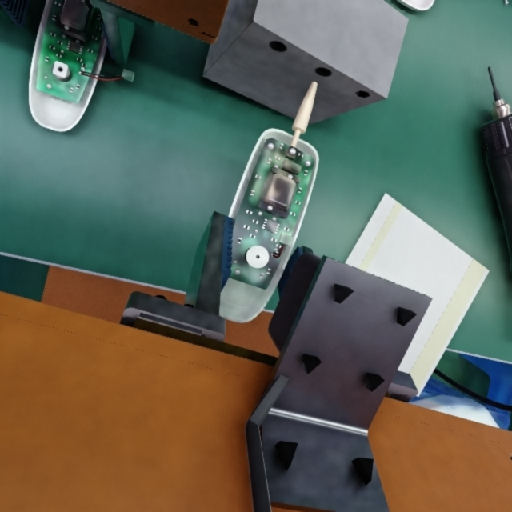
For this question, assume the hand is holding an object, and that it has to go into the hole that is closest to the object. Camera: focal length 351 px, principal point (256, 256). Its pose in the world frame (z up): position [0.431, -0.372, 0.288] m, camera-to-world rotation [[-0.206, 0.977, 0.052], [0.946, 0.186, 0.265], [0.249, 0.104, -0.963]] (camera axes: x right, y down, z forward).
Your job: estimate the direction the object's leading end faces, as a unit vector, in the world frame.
[-0.99, 0.15, -0.06]

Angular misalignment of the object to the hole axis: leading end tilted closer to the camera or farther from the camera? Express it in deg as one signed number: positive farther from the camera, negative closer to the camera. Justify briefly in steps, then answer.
If it were straight, the object would be seen about 65° from end-on
It's seen about 60° from end-on
Its rear end leans 65 - 60 = 5° closer to the camera, so its leading end points farther from the camera
Answer: +5

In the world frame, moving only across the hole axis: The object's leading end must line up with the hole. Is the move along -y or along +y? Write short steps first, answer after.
Move right ≈ 2.7 mm, along [0.05, 0.95, 0.31]
Move farther from the camera ≈ 5.9 mm, along [0.02, 0.31, -0.95]
y: 2.7 × 0.95 + 5.9 × 0.31 = 4.4 mm
Answer: +y

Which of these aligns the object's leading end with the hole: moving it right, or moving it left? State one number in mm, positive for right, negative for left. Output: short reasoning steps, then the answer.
Leading end at (314, 83), hole at (323, 72)
Gap along the axis ≈ 9.1 mm
Pushed straight in, it lands at (319, 64)
Its miss has a component of 5.5 px left
Scale that way ≈ 2.04 px/mm
Offset = 5.5 / 2.04 = 2.7 mm
Answer: +2.7

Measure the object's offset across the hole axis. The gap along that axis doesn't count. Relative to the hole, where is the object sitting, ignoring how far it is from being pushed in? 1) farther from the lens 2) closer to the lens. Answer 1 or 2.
2

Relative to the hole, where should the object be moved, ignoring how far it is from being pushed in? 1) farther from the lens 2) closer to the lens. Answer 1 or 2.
1

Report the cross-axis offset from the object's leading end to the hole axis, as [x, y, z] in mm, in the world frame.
[0.2, 4.4, -4.7]

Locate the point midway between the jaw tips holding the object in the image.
(254, 250)

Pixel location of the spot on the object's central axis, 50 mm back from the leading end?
(281, 180)

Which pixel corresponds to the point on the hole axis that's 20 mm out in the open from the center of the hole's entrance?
(312, 111)

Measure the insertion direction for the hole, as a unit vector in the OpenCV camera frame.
[0.25, -0.97, -0.04]

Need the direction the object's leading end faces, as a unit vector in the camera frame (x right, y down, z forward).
[0.33, -0.94, 0.04]

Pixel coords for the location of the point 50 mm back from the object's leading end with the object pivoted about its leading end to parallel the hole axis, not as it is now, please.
(288, 184)
